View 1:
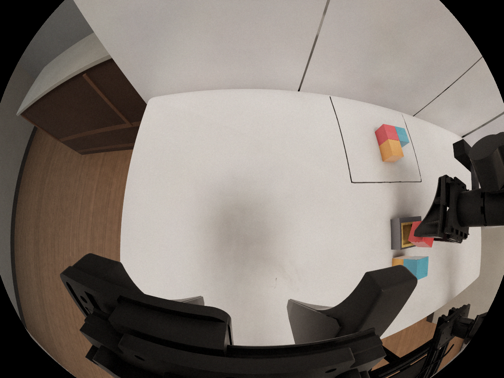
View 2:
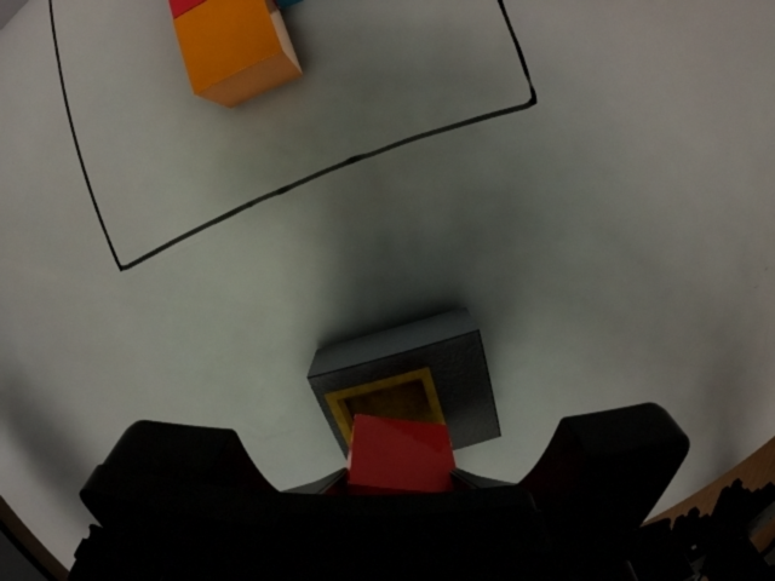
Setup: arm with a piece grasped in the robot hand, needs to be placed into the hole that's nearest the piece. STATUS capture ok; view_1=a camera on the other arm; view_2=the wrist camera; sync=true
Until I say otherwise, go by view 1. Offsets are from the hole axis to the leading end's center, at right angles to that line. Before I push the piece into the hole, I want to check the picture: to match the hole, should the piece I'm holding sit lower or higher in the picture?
higher
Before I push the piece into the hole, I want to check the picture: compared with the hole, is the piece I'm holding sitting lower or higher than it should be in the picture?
lower
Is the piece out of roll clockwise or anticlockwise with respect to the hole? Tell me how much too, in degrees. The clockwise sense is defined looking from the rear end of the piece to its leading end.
Clockwise, 27°
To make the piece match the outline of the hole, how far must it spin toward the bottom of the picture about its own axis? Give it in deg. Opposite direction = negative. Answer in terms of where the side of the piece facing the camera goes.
27
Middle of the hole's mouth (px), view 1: (409, 234)
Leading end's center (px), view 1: (415, 234)
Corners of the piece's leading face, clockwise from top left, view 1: (412, 221), (422, 229), (417, 247), (407, 240)
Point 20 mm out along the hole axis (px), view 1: (415, 233)
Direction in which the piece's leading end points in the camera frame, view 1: [0.00, 0.21, 0.98]
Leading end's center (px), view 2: (393, 452)
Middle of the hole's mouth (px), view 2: (391, 423)
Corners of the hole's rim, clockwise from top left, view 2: (336, 400), (421, 377), (441, 442), (364, 461)
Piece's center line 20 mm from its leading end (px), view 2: (394, 484)
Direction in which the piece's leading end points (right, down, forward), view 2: [-0.02, -0.33, 0.94]
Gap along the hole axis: 20 mm
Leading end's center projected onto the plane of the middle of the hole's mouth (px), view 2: (392, 426)
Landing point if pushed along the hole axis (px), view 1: (409, 235)
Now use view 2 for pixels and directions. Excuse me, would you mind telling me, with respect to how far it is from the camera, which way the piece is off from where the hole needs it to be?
Too far from the camera
